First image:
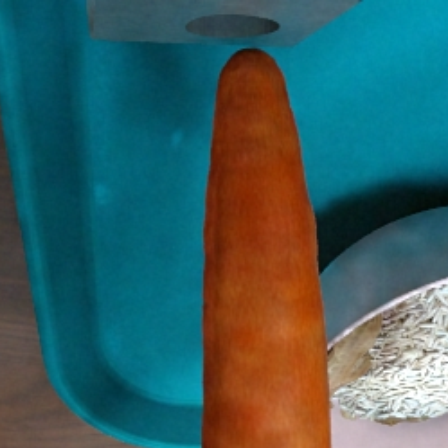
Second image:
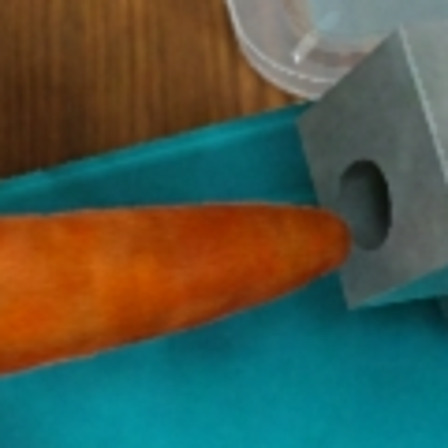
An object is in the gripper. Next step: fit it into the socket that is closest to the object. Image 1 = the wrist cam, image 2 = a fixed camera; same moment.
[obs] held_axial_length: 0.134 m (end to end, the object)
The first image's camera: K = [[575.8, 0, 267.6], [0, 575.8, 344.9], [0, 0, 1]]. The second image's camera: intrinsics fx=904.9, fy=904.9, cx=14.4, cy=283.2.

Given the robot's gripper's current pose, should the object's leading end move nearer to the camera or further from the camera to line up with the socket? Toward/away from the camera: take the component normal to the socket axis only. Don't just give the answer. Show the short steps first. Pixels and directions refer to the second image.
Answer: The second image: leading end at x=347, y=238, socket at x=364, y=205
The first image: leading end at x=250, y=46, socket at x=232, y=26
Let g be the gap along the axis, d the offset away from the second image's camera, and s the offset downward in the second image
s ≈ 4.6 mm
In the second image it looks 2.9 mm out along the axis: 0.82 g + 0.57 d - 0.01 s = 2.9
In the first image it looks 2.6 mm across the axis (right is positive): -0.49 d + 0.87 s = 2.6
Solving: g = 1.6 mm, d = 2.9 mm
Final answer: Nearer
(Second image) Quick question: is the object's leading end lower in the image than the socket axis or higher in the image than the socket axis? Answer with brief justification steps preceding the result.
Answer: Leading end at x=347, y=238, socket at x=364, y=205
Gap along the axis ≈ 1.6 mm
Pushed straight in, it lands at x=357, y=237
Its miss has a component of 30.4 px toward the bottom of the picture
Scale that way ≈ 6.66 px/mm
Offset = 30.4 / 6.66 = 4.6 mm
Final answer: Lower
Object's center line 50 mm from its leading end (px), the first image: x=260, y=359
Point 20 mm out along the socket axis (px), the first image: x=238, y=172
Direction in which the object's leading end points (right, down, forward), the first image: [-0.03, -0.96, -0.27]
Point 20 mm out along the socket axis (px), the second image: x=242, y=220
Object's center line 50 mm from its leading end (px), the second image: x=30, y=279
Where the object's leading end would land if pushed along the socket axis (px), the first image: x=250, y=34
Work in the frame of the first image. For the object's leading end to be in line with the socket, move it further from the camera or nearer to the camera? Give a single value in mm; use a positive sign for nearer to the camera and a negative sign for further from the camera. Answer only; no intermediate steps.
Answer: +4.7
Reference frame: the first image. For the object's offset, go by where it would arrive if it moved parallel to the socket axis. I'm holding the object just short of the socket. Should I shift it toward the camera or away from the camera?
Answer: I should shift it toward the camera.
